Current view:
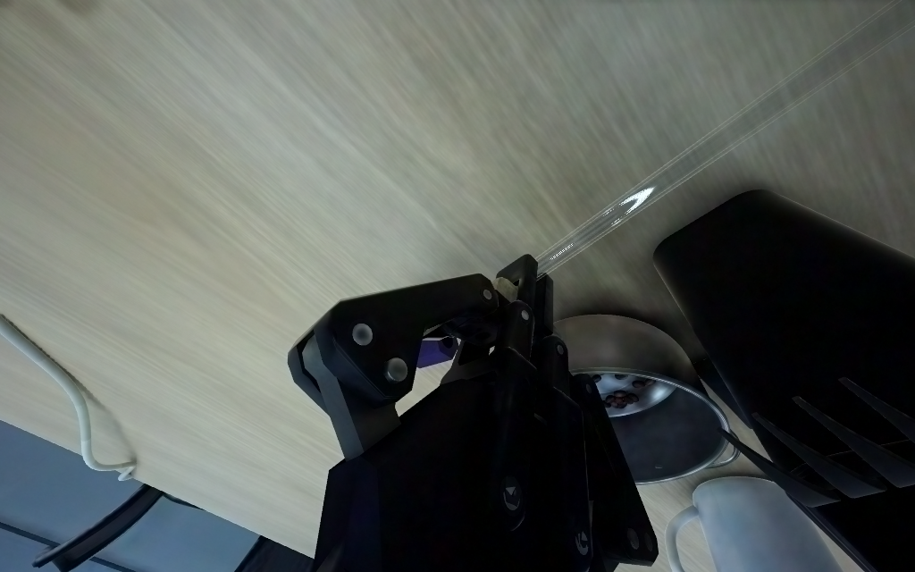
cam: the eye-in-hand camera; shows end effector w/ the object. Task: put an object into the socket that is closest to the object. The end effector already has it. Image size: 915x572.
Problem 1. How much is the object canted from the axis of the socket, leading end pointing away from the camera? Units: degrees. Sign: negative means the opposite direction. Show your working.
If it were straight, the object would be seen about 58° from end-on
It's seen about 55° from end-on
Its rear end leans 58 - 55 = 3° toward the camera, so its leading end points away from the camera
So: 3
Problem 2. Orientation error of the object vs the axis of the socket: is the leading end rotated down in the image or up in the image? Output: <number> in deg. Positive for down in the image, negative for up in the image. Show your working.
Leading end at [448, 330]
50 mm back along its center line: [516, 283]
If it were straight, that would be at [529, 304]
The difference has a component of 23.5 px up in the image
At about 2.0 px/mm, that's 23.5 / 2.0 = 11.8 mm
Its rear end leans asin(11.8 / 50) = 14° that way, so its leading end points down in the image
So: 14
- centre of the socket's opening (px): [447, 338]
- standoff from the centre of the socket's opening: 4.2 mm
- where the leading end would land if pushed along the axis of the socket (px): [442, 332]
